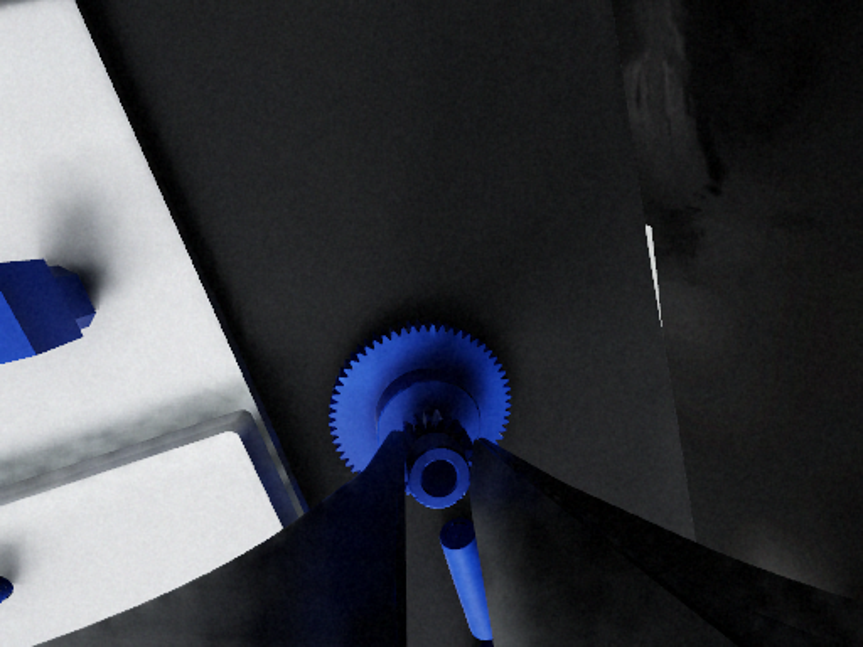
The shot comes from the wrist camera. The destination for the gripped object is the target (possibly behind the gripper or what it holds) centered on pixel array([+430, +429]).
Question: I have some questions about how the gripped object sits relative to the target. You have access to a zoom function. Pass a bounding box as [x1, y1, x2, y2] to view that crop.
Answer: [320, 320, 520, 520]
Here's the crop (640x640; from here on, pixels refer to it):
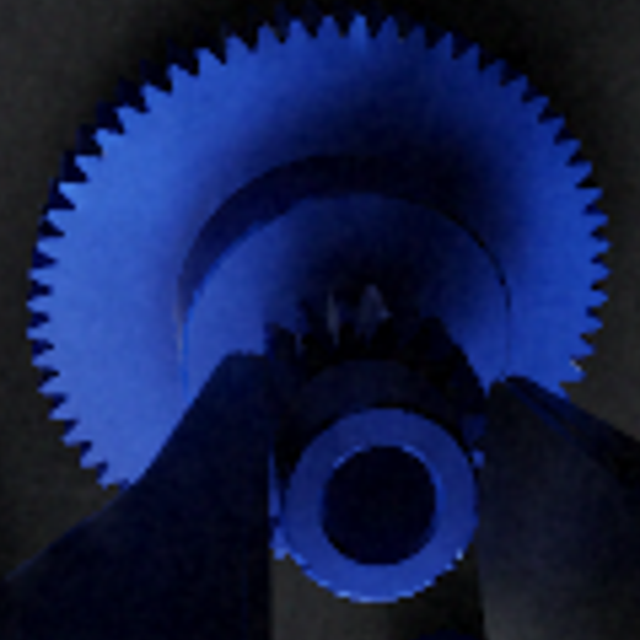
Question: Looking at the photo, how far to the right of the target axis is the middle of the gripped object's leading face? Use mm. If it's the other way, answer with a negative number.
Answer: -1.6
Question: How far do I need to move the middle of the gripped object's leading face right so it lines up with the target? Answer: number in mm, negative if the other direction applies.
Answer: +1.6
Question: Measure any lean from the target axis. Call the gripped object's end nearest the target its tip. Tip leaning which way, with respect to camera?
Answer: Away from the camera.
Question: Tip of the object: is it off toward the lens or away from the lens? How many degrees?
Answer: Away from the lens, 13°
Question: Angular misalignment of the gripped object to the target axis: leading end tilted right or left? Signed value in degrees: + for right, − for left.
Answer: +1
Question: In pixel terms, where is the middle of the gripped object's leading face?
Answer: (354, 405)
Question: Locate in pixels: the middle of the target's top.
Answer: (351, 349)
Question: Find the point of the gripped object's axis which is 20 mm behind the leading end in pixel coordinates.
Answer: (381, 502)
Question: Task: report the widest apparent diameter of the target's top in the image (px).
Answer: 343 px
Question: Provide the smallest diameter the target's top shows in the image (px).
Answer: 298 px
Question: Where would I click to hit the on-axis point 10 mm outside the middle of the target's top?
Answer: (373, 405)
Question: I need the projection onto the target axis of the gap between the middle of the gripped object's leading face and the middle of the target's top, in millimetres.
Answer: 7.4 mm
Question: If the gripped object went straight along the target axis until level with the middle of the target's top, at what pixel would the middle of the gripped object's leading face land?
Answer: (339, 363)
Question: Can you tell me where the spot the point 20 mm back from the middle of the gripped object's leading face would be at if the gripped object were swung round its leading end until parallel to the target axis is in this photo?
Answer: (405, 547)
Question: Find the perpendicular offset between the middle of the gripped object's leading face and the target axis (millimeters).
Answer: 1.9 mm
